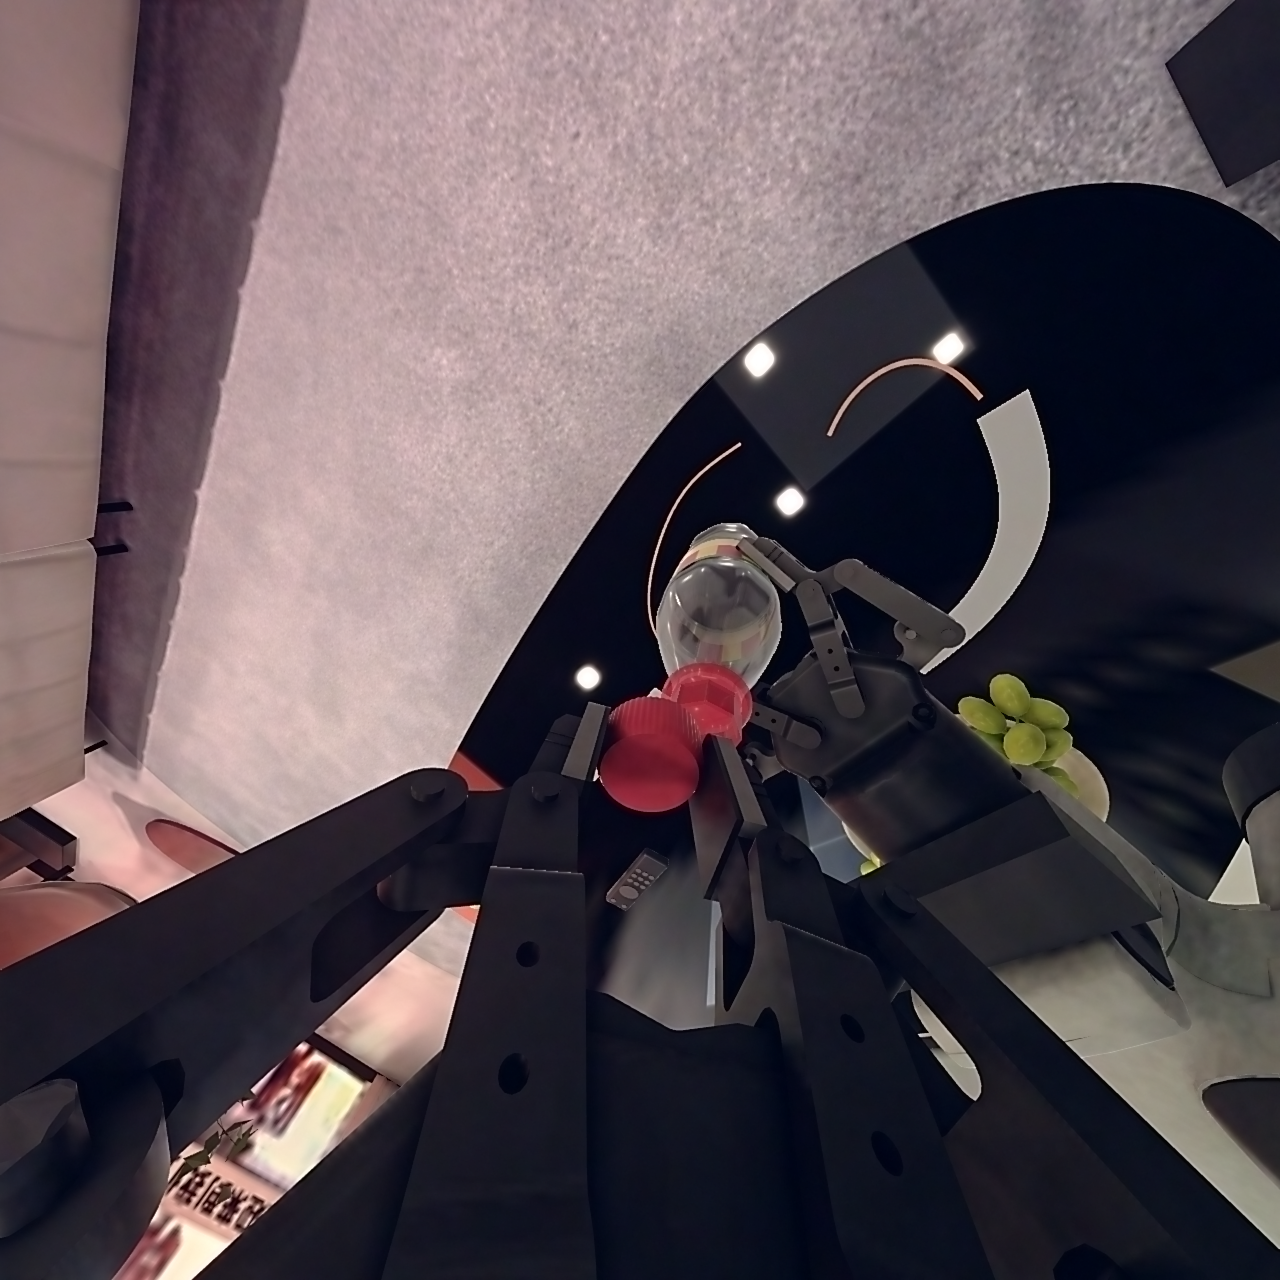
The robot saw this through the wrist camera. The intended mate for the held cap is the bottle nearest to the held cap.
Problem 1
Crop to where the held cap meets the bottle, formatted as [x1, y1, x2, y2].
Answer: [520, 590, 760, 830]
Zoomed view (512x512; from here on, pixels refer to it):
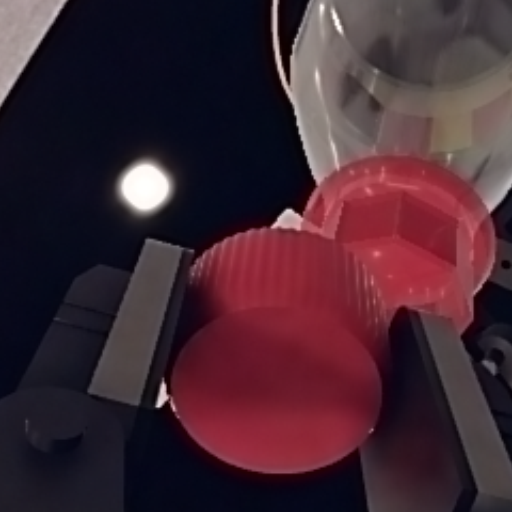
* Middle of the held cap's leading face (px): [280, 316]
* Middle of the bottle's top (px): [387, 304]
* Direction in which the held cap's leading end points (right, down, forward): [0.06, -0.38, 0.92]
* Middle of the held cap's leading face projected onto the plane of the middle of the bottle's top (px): [288, 288]
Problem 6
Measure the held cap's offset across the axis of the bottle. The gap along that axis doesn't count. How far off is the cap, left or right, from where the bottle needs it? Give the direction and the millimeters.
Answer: 14.9 mm left
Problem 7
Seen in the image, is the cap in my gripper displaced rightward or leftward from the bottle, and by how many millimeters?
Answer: Leftward, 14.9 mm
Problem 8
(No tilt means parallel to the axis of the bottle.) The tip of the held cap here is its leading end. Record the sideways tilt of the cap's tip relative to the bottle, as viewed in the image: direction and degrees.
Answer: Left, 9°
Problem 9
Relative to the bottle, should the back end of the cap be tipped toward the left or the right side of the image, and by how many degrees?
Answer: Toward the left side, 9 degrees
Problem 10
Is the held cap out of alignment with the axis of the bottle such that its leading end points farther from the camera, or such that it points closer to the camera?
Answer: Farther
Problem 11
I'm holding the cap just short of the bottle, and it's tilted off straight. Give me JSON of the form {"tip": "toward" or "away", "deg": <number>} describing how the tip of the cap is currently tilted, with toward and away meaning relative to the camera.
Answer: {"tip": "away", "deg": 5}
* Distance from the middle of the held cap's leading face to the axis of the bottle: 15.0 mm
